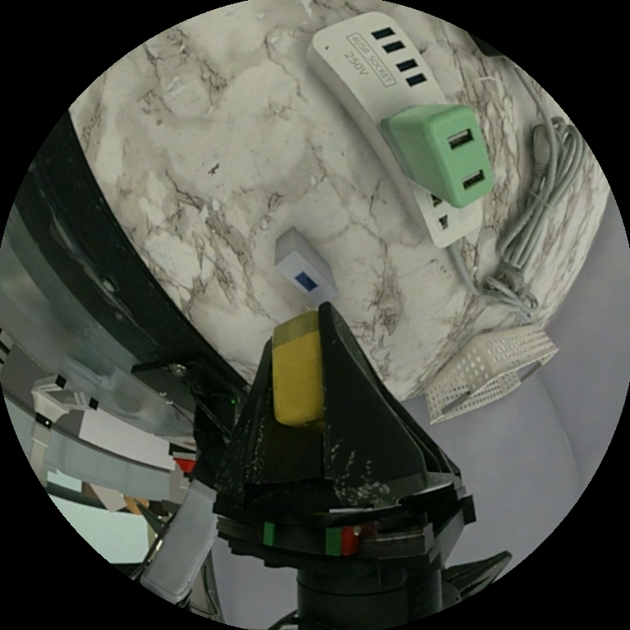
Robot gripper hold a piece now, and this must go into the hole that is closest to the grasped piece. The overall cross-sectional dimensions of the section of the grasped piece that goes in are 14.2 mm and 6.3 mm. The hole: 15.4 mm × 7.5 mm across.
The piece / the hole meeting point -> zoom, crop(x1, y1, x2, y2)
crop(220, 270, 370, 420)
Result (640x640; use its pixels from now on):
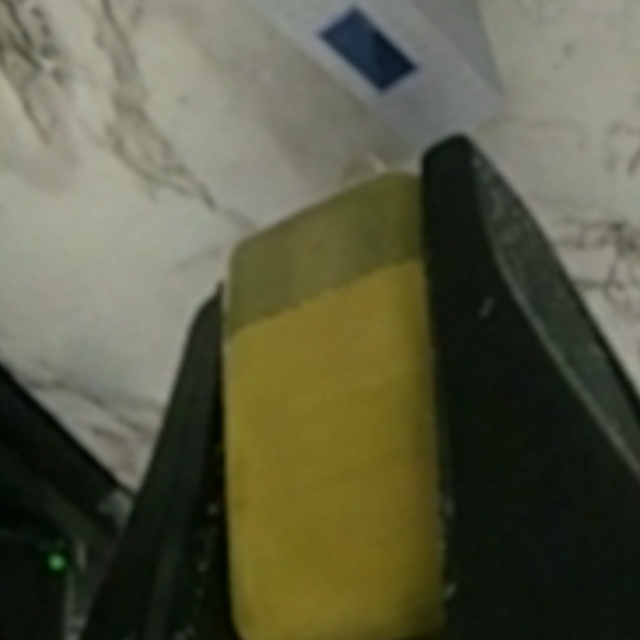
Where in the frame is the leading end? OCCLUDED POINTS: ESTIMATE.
[384, 187]
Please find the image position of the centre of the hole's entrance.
[369, 51]
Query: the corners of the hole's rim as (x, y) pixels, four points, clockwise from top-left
[317, 35], [356, 7], [418, 67], [380, 92]
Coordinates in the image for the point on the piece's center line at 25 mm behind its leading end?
[407, 347]
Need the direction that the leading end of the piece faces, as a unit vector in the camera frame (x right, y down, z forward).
[-0.12, -0.74, 0.66]
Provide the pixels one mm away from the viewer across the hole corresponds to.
5.2
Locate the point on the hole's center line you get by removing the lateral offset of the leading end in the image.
[387, 177]
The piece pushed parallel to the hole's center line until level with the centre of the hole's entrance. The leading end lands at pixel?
[366, 61]
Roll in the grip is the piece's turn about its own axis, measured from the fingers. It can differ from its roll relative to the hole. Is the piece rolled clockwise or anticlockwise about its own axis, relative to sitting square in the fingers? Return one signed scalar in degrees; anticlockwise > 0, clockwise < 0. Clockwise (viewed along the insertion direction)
-9
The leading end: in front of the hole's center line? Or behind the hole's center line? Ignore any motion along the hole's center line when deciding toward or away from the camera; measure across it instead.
behind
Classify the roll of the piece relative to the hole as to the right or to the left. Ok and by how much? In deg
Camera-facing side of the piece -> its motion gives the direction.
right, 8 degrees
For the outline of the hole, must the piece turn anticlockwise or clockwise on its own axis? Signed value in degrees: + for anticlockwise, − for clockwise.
8
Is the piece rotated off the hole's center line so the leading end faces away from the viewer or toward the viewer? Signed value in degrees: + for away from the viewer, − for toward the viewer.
-1
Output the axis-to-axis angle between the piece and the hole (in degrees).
1 degree
